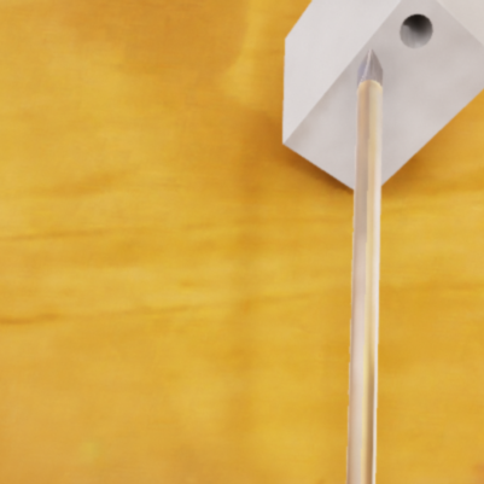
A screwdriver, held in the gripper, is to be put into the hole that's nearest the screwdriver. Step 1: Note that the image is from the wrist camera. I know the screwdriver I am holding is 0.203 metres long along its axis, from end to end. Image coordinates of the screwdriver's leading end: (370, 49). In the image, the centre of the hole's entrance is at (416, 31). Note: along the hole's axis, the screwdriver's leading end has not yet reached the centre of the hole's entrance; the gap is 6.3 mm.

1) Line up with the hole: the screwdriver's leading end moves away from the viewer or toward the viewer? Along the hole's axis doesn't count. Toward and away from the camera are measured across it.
Away
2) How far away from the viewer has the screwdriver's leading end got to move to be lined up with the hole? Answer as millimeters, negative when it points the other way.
2.1
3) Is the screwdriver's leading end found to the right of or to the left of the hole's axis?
Left
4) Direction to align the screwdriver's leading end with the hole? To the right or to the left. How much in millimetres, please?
9.0 mm right
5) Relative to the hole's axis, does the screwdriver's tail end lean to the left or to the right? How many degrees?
1° left
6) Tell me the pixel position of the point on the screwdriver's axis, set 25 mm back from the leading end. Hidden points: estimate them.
(368, 158)
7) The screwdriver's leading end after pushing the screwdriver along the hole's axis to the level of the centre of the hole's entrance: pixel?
(370, 23)
